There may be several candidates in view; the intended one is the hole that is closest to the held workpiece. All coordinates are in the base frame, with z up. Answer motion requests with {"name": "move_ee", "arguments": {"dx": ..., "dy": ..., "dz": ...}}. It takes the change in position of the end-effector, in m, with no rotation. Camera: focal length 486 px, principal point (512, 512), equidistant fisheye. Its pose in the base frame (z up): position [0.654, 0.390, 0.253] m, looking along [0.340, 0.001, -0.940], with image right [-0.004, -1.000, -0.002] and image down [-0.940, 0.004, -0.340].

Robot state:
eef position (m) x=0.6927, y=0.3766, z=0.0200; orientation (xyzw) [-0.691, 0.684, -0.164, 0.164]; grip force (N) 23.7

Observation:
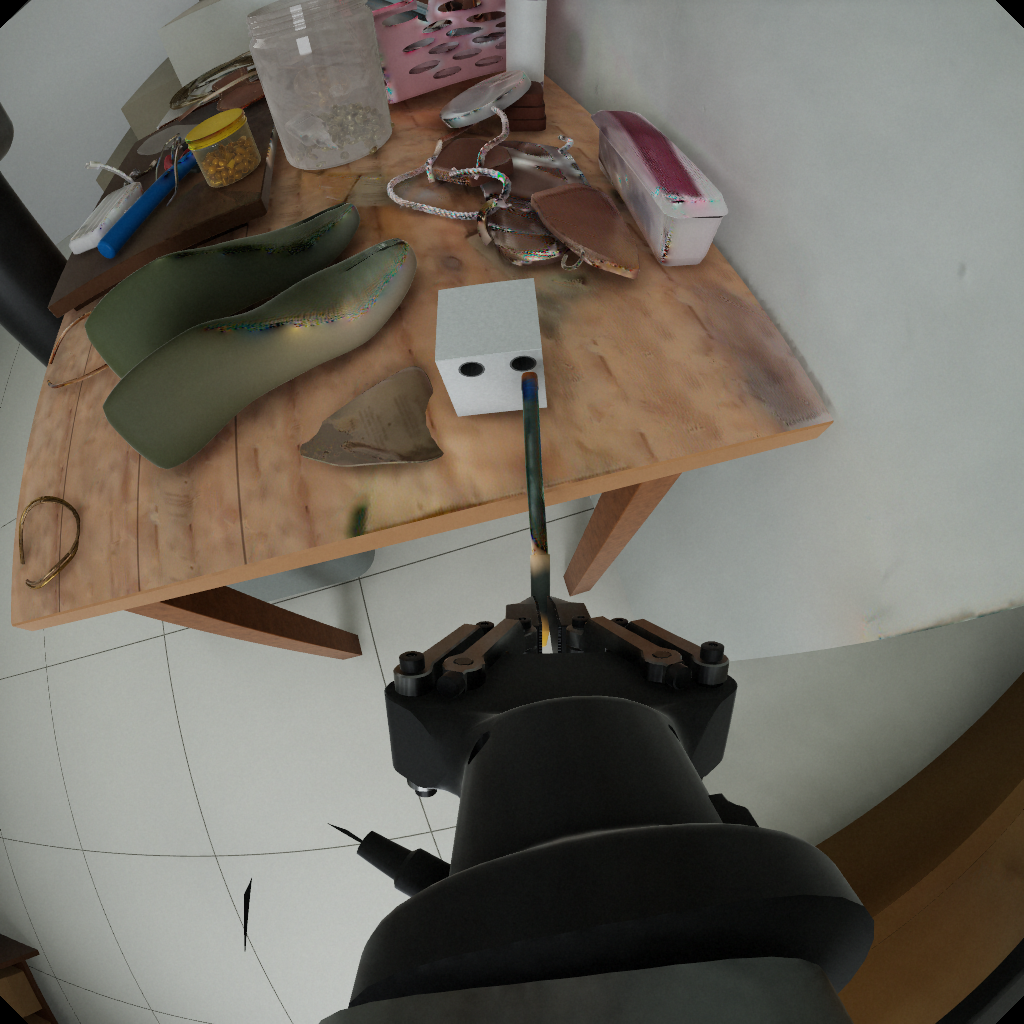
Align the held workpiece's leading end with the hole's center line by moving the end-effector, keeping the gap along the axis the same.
{"name": "move_ee", "arguments": {"dx": -0.0001, "dy": 0.0026, "dz": -0.0019}}
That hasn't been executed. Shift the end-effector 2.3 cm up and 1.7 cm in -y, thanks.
{"name": "move_ee", "arguments": {"dx": 0.0000, "dy": -0.0170, "dz": 0.0230}}
